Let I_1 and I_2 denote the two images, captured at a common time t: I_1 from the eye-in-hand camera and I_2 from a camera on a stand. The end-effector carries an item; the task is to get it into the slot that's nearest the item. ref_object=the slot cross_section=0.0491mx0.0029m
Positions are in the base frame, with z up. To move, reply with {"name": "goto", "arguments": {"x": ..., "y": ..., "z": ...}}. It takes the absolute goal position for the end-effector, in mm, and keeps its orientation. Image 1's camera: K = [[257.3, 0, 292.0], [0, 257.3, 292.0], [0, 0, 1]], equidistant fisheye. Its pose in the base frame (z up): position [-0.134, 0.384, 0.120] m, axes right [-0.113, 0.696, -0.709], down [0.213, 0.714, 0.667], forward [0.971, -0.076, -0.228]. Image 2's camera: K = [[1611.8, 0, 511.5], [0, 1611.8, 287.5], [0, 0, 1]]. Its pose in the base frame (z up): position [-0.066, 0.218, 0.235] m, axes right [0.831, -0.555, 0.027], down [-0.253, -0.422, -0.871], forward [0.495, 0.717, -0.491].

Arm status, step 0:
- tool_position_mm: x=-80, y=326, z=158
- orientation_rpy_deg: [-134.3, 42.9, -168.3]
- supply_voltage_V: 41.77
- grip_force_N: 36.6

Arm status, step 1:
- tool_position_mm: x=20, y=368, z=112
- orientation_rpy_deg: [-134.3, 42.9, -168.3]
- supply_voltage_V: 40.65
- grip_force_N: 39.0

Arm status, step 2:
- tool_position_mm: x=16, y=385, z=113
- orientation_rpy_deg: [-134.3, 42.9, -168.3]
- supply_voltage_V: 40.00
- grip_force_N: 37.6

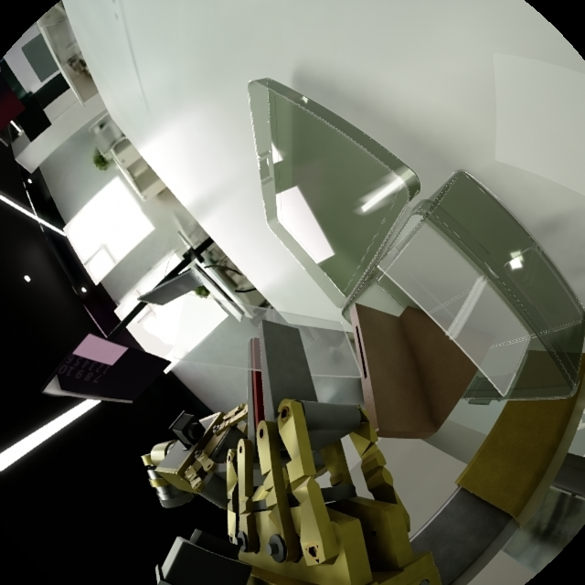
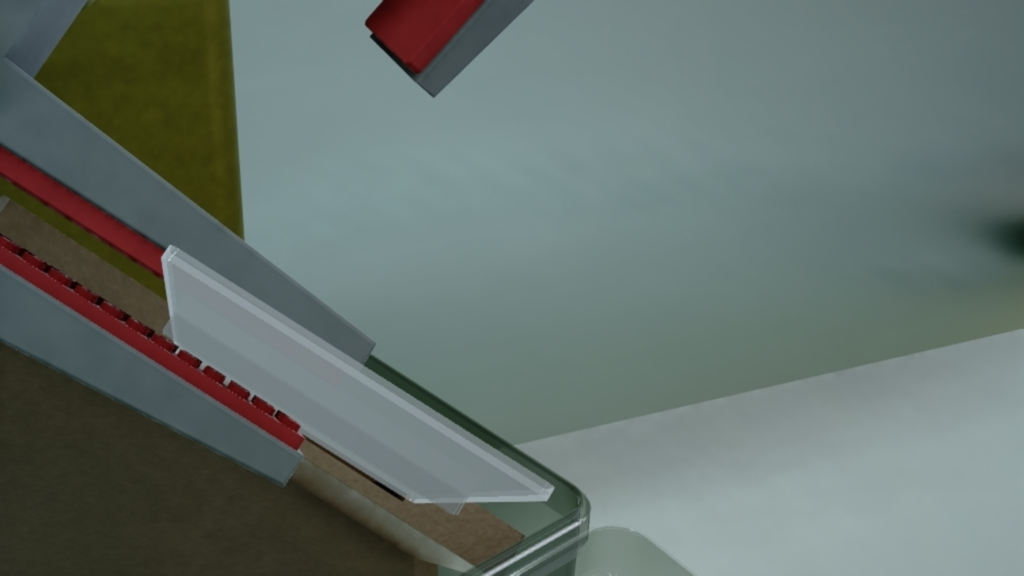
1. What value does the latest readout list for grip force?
37.6 N

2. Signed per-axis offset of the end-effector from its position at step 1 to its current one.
x=-4, y=17, z=1

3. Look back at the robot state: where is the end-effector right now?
x=16, y=385, z=113
